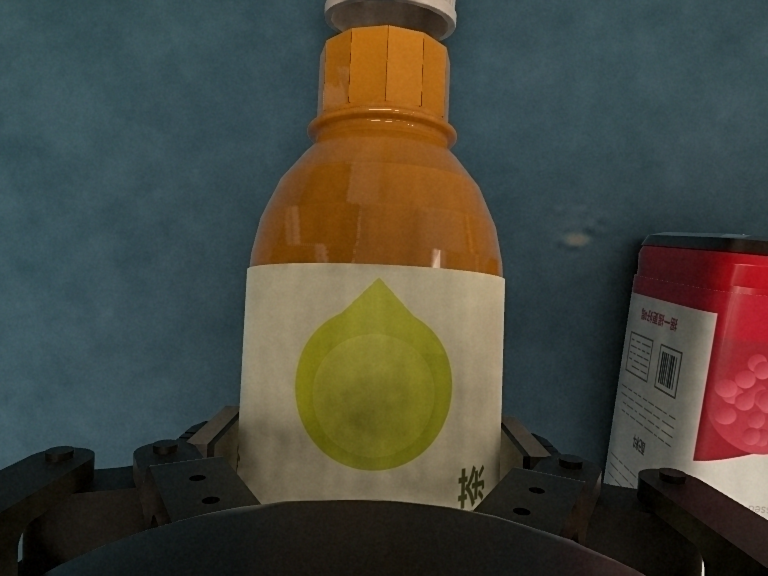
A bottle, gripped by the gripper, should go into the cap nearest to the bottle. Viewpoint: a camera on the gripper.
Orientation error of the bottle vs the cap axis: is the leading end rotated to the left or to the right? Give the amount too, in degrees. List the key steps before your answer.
Leading end at (385, 60)
50 mm back along its center line: (378, 241)
If it were straight, that would be at (372, 242)
The difference has a component of 5.6 px to the right
At about 3.62 px/mm, that's 5.6 / 3.62 = 1.5 mm
Its back end leans asin(1.5 / 50) = 2° that way, so its leading end points to the left
So: Left, 2 degrees
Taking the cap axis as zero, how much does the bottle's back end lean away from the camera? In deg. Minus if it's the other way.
-10
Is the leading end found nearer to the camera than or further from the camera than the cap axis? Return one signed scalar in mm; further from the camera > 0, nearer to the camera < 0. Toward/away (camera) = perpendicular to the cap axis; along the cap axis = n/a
-24.9
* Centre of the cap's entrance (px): (389, 24)
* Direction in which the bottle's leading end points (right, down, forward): [0.04, -1.00, 0.06]
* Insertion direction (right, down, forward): [0.07, -0.99, -0.11]
